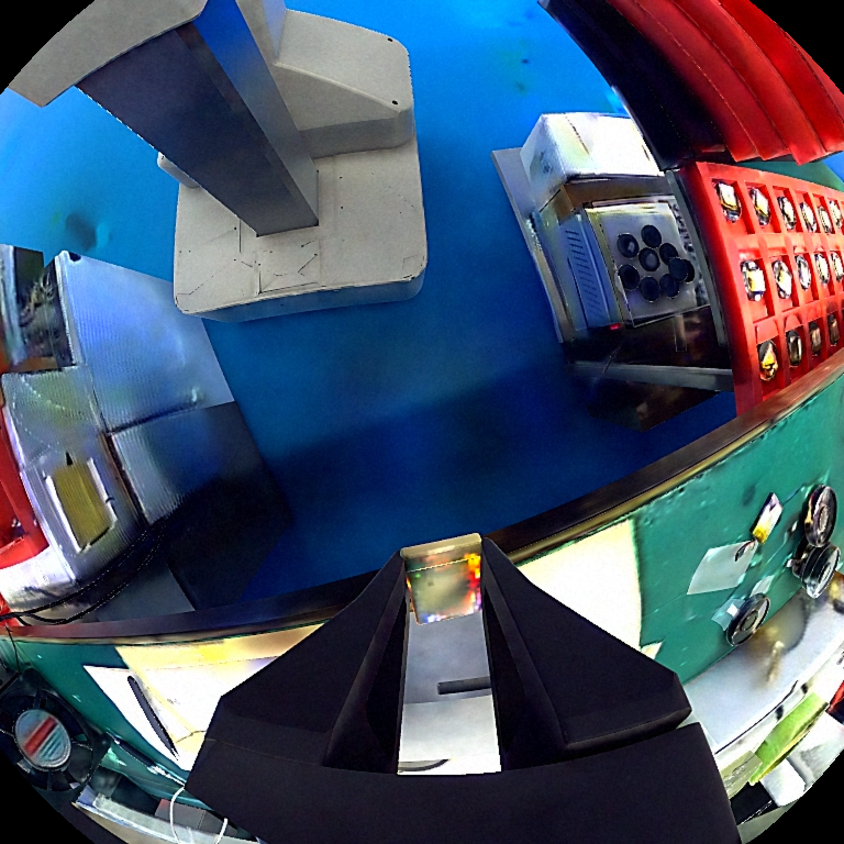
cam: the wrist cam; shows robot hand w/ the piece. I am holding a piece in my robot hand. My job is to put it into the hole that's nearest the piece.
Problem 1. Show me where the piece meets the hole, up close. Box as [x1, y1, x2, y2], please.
[350, 490, 630, 770]
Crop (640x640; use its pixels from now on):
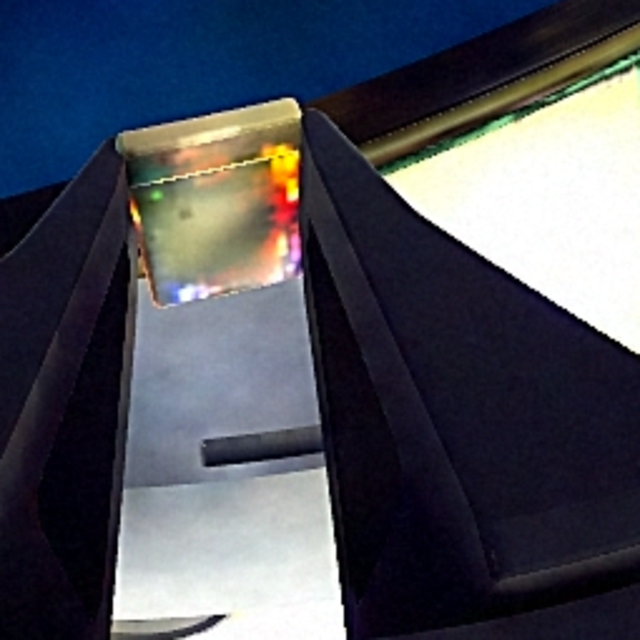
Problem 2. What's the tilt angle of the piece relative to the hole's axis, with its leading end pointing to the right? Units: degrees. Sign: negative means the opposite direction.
0
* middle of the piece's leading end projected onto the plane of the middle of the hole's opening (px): (243, 377)
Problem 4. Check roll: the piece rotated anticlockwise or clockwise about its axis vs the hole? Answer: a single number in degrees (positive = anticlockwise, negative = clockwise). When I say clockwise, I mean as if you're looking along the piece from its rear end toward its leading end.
8
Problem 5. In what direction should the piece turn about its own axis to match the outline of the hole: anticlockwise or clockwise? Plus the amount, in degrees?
clockwise, 8 deg
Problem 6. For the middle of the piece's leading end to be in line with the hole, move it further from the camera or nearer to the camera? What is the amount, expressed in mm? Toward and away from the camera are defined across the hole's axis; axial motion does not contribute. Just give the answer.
nearer, 16 mm
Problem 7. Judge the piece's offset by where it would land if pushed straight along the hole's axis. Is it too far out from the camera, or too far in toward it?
Too far out from the camera, 16 mm.
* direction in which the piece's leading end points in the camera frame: [0.13, 0.92, 0.36]
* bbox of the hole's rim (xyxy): [199, 416, 371, 468]
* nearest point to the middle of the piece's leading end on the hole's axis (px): (274, 350)
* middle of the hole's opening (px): (284, 443)
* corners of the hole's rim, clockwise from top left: (199, 439), (364, 416), (371, 444), (200, 468)
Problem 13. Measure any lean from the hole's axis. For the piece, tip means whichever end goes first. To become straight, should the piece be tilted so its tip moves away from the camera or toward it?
It should be tilted so its tip moves toward the camera.
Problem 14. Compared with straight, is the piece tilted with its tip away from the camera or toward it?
It's tilted with its tip away from the camera.
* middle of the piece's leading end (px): (230, 284)
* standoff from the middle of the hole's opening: 21 mm
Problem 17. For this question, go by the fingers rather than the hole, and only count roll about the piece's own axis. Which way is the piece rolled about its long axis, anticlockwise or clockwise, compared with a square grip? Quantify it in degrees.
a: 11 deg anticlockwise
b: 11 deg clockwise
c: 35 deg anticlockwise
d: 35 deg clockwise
a
